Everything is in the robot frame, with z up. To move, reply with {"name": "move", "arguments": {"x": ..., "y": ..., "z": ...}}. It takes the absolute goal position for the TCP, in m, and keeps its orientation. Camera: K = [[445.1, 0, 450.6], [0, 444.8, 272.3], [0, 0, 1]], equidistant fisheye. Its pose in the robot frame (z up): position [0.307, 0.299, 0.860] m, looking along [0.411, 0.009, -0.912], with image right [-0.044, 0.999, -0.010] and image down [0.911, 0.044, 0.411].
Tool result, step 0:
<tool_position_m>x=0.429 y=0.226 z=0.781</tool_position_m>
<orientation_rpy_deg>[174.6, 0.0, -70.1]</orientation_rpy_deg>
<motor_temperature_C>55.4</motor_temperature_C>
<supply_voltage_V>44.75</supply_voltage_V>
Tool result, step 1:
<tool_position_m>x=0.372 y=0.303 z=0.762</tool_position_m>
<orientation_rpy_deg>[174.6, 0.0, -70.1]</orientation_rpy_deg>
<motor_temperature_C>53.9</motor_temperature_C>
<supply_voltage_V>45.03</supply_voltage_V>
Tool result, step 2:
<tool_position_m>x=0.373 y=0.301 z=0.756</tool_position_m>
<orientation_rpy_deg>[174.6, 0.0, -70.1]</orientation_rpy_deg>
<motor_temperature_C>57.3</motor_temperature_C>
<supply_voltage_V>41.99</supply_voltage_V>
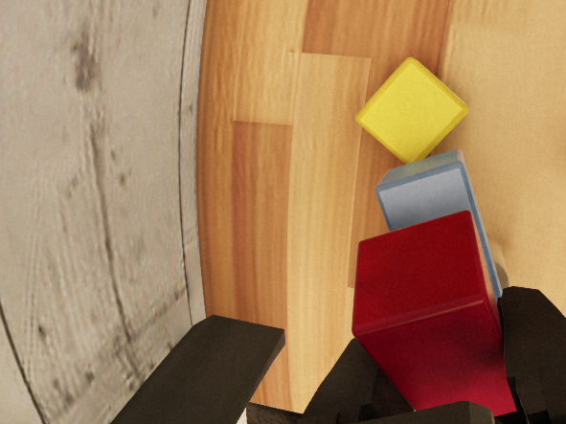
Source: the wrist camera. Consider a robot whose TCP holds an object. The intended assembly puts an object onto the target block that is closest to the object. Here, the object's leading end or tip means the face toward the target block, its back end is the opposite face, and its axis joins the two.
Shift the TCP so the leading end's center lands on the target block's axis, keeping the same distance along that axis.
{"name": "move", "arguments": {"x": 0.368, "y": 0.301, "z": 0.756}}
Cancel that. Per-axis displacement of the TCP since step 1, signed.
x=0.001 y=-0.002 z=-0.006
